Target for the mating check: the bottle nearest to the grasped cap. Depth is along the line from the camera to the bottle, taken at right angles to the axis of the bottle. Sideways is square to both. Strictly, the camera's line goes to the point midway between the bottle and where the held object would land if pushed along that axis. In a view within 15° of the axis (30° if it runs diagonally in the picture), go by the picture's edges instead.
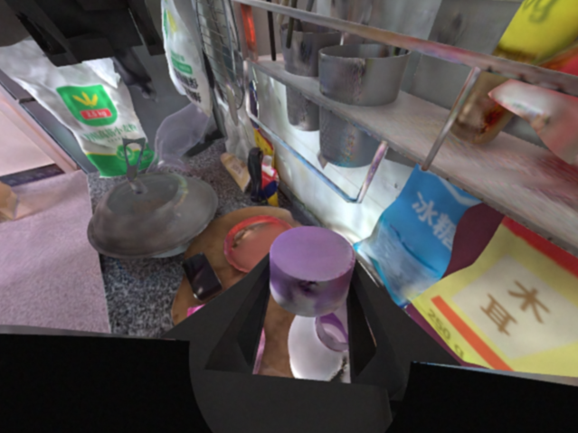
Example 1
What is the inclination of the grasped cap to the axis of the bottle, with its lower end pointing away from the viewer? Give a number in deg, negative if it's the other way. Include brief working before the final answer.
If it were straight, the grasped cap would be seen about 26° from end-on
It's seen about 41° from end-on
Its rear end leans 41 - 26 = 15° away from the viewer, so its lower end points toward the viewer
So: -15
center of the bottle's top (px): (344, 316)
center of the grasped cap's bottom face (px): (309, 282)
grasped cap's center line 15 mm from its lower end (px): (311, 265)
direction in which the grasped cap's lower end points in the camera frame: [-0.07, 0.77, 0.63]
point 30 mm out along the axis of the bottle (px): (351, 304)
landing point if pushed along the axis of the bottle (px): (306, 309)
